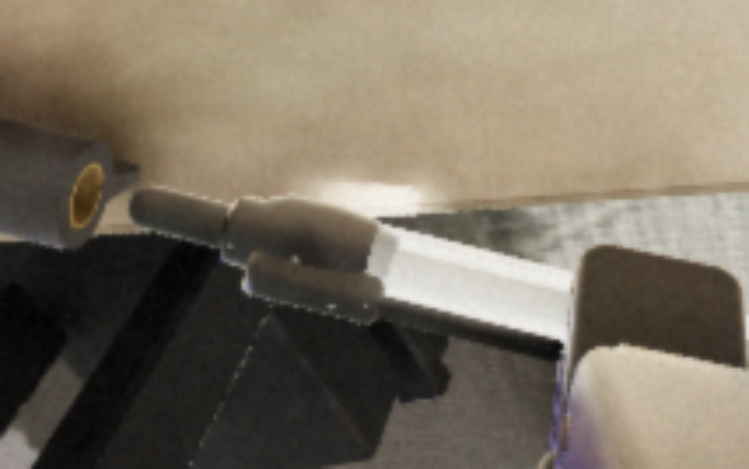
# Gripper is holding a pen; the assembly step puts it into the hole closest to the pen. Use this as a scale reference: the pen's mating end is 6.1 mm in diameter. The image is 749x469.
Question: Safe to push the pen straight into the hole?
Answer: Not yet. Shift the pen 2.6 mm further from the camera. Then push it straight in.
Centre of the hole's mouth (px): (86, 195)
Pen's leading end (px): (134, 203)
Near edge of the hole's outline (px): (74, 192)
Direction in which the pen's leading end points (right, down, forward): [-0.97, -0.24, 0.01]
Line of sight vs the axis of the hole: 68 degrees
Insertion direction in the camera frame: [-0.97, -0.24, 0.01]
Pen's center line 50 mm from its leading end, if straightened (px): (497, 294)
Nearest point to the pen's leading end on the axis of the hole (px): (140, 209)
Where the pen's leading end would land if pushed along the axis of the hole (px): (80, 189)
